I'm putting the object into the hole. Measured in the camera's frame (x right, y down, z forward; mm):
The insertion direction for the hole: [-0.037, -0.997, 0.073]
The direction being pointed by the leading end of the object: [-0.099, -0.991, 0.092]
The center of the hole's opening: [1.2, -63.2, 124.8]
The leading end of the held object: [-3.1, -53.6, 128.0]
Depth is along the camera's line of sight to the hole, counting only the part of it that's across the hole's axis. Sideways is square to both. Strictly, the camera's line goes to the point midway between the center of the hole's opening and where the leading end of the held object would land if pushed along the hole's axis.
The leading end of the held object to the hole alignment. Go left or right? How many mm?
right, 4.7 mm
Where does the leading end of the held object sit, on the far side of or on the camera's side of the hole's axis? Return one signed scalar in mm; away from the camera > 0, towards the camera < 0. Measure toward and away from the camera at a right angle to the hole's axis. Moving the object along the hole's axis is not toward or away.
3.9
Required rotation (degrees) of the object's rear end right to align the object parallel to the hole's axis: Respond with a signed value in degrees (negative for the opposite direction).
-4
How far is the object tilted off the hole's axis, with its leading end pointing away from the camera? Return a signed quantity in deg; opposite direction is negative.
1
